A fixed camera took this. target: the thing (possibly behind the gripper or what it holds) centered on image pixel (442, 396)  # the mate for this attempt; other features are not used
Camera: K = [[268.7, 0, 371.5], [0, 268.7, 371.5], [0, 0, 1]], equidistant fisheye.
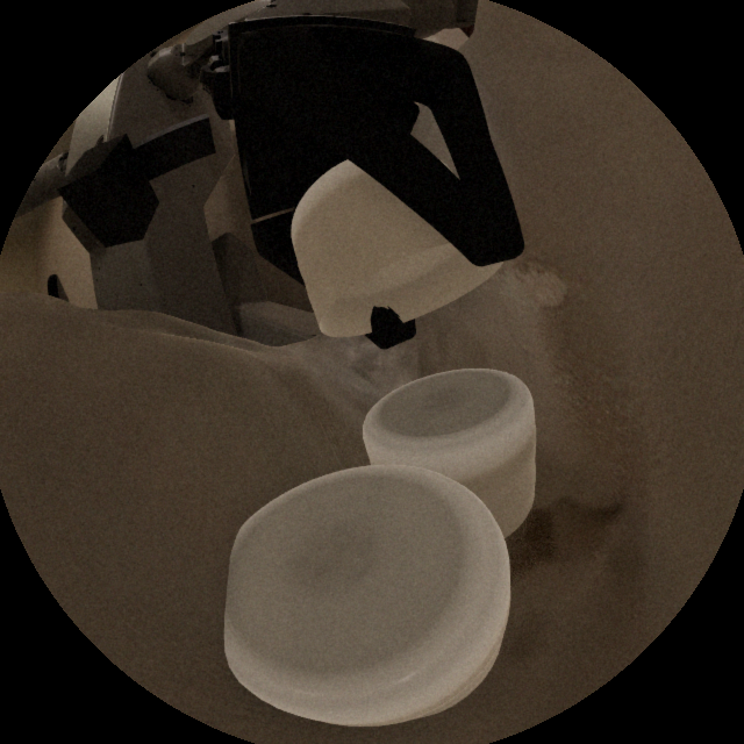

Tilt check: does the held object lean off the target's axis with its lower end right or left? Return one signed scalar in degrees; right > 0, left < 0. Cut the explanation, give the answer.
8
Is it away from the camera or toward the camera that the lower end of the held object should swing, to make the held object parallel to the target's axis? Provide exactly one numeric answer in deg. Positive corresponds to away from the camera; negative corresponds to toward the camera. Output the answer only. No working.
17
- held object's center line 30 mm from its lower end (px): [375, 213]
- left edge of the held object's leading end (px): [328, 336]
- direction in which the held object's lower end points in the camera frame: [0.36, 0.93, -0.07]
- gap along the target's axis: 30.1 mm
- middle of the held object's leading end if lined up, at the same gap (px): [416, 296]
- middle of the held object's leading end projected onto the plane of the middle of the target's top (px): [442, 398]
